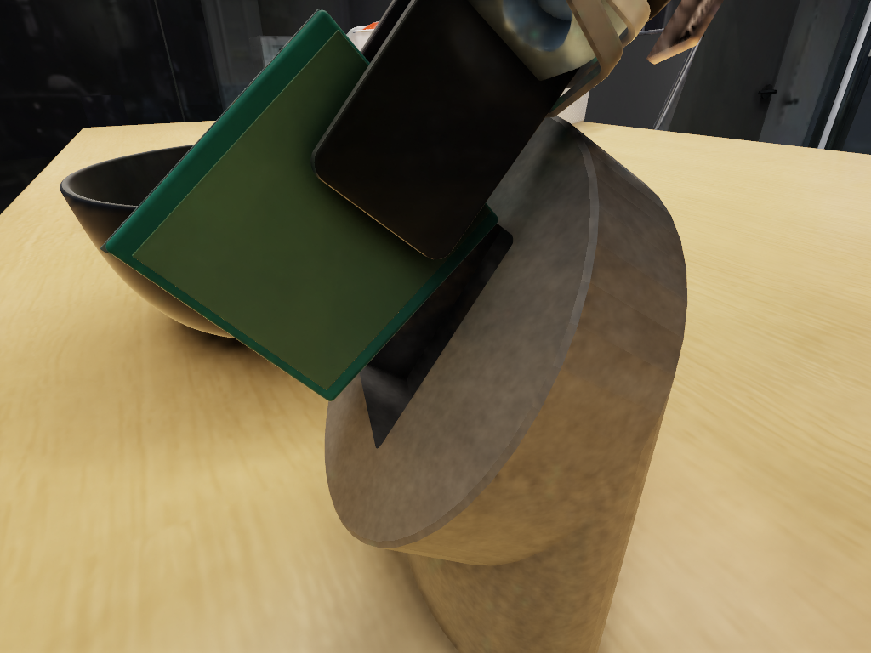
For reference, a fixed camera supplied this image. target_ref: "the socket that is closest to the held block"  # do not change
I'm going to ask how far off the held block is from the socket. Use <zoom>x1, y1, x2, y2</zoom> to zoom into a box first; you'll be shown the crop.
<zoom>30, 0, 570, 540</zoom>
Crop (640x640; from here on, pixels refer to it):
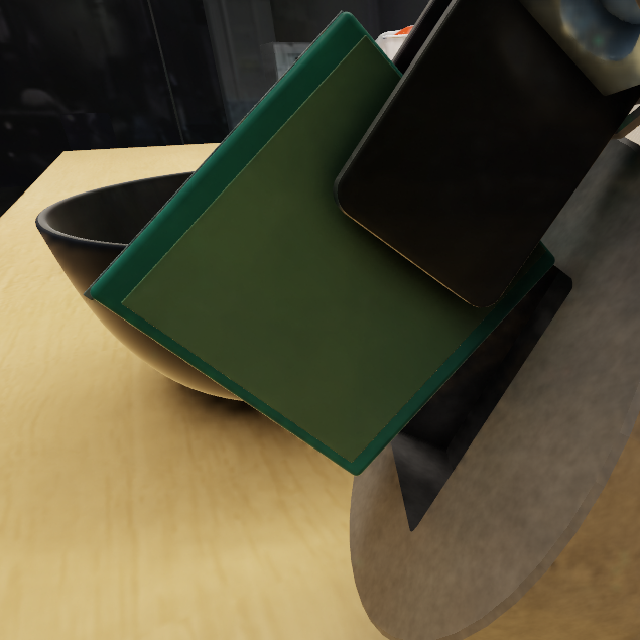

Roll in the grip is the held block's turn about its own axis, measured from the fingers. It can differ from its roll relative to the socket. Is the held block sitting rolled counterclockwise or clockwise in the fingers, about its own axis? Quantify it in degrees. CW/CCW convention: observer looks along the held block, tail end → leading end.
Counterclockwise, 1°

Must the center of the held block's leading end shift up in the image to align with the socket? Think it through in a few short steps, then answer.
Leading end at (432, 344), socket at (462, 370)
Gap along the axis ≈ 6.4 mm
Pushed straight in, it lands at (467, 360)
Its miss has a component of 11.4 px up in the image
Scale that way ≈ 6.35 px/mm
Offset = 11.4 / 6.35 = 1.8 mm
Final answer: No

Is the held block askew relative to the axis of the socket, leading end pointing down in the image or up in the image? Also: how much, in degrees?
Down, 16°

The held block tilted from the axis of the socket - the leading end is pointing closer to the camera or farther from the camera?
Farther

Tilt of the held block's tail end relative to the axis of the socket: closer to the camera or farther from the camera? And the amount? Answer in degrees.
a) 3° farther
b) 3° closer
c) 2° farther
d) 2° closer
b

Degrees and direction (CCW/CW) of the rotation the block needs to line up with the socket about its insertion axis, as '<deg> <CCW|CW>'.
9 CW

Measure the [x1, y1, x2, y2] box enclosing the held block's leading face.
[334, 239, 562, 481]

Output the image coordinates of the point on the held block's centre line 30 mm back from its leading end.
(269, 195)

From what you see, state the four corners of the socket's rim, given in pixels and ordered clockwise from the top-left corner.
(506, 228), (577, 281), (411, 535), (387, 428)

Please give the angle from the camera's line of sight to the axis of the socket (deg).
66°

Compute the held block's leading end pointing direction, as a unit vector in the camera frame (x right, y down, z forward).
[0.65, 0.59, 0.48]

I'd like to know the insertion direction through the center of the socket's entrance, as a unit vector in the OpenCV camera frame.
[0.82, 0.36, 0.44]

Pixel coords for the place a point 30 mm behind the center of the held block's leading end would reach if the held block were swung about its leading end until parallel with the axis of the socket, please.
(233, 251)
